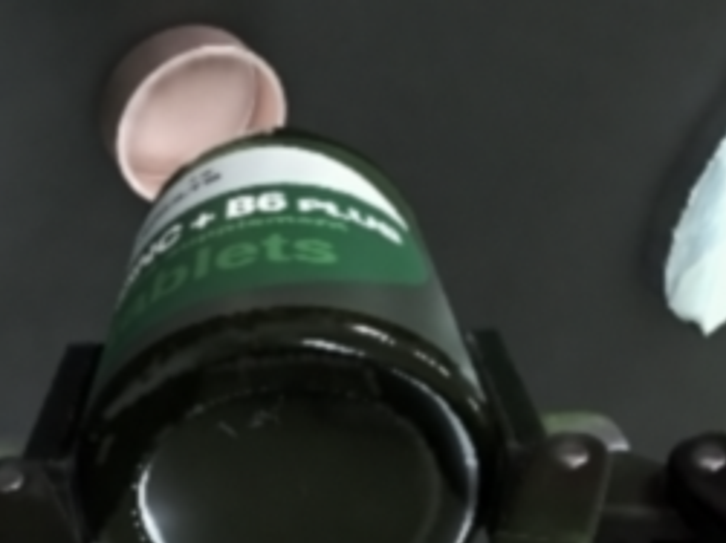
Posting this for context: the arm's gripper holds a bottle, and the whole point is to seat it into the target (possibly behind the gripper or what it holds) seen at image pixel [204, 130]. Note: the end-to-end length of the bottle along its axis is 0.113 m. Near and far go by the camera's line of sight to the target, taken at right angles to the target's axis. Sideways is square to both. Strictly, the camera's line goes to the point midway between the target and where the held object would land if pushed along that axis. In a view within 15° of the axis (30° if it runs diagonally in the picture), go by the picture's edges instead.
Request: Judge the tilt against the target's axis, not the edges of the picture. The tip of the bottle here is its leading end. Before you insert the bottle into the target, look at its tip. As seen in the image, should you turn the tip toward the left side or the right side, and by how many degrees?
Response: The left side, 14 degrees
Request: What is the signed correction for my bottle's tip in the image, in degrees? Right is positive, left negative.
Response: -14°
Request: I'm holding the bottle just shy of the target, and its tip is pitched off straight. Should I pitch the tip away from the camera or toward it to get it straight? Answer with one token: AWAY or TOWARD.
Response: TOWARD
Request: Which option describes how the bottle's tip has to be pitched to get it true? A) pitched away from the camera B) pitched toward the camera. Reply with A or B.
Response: B
